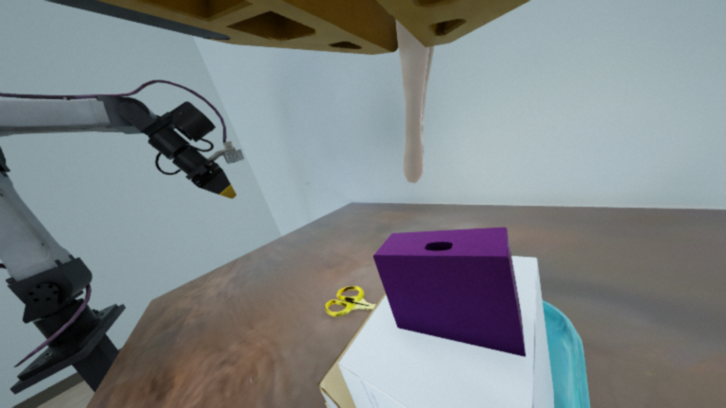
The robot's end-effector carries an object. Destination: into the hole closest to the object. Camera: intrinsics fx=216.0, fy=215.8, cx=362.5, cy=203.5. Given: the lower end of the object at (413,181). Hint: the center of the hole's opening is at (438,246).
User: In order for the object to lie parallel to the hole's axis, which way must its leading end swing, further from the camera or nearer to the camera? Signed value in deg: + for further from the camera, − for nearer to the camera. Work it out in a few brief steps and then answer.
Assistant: If it were straight, the object would be seen about 78° from end-on
It's seen about 65° from end-on
Its top leans 78 - 65 = 13° nearer to the camera, so its leading end points further from the camera
So: -13
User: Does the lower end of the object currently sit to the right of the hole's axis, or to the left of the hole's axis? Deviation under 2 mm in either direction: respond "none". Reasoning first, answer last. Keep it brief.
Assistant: Leading end at (413,181), hole at (438,246)
Gap along the axis ≈ 26.2 mm
Pushed straight in, it lands at (432,253)
Its miss has a component of 7.7 px to the left
Scale that way ≈ 2.95 px/mm
Offset = 7.7 / 2.95 = 2.6 mm
So: Left
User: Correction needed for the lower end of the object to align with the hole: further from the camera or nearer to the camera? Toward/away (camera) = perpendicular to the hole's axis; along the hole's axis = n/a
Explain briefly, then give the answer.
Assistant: Leading end at (413,181), hole at (438,246)
Gap along the axis ≈ 26.2 mm
Pushed straight in, it lands at (432,253)
Its miss has a component of 5.8 px nearer to the camera
Scale that way ≈ 1.46 px/mm
Offset = 5.8 / 1.46 = 4.0 mm
So: Further
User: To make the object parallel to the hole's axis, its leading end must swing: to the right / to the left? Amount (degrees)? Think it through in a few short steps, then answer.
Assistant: Leading end at (413,181)
30 mm back along its center line: (416,70)
If it were straight, that would be at (386,81)
The difference has a component of 30.6 px to the right
At about 3.98 px/mm, that's 30.6 / 3.98 = 7.7 mm
Its top leans asin(7.7 / 30) = 15° that way, so its leading end points to the left
So: 15° right
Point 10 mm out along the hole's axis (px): (431,221)
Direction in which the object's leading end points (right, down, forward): [0.09, 0.86, 0.50]
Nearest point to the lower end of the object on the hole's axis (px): (420,176)
